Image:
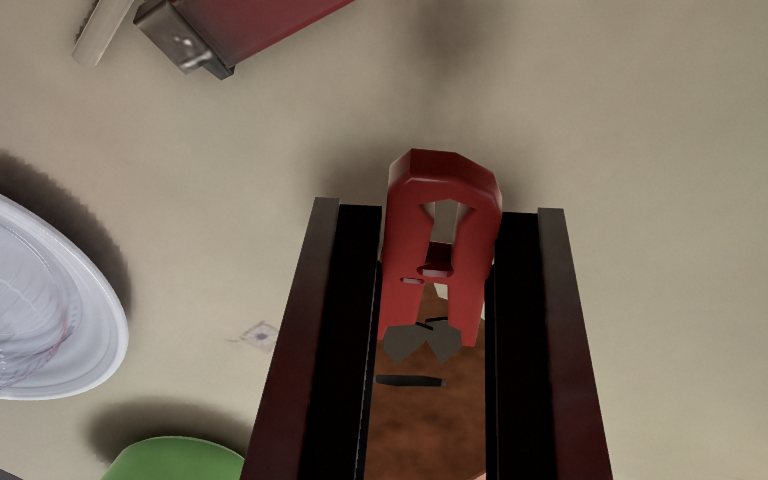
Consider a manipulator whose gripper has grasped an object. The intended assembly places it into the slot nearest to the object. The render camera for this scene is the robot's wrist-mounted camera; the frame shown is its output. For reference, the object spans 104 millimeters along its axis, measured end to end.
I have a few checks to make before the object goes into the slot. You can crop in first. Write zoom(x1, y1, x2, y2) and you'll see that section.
zoom(260, 150, 590, 480)
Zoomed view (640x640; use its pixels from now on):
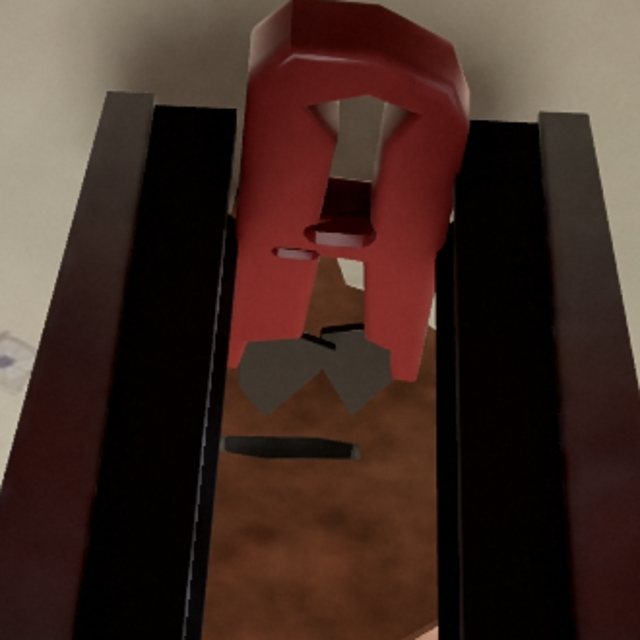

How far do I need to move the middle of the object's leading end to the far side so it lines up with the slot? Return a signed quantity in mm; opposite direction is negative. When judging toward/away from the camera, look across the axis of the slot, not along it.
5

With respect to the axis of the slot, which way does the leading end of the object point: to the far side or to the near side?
far side

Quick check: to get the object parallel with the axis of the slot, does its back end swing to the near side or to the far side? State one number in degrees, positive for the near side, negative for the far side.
-19

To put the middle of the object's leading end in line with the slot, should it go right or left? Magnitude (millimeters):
2 mm left

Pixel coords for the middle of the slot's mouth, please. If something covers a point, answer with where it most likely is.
(289, 448)

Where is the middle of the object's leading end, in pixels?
(308, 413)

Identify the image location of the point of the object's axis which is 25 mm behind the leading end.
(318, 359)

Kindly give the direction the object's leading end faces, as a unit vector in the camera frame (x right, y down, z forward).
[-0.01, 0.42, 0.91]

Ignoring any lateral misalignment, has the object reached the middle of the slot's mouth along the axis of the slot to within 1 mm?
no

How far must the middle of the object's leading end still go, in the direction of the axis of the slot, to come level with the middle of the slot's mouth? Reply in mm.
18 mm

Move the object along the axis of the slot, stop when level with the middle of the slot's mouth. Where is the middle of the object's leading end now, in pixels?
(296, 480)
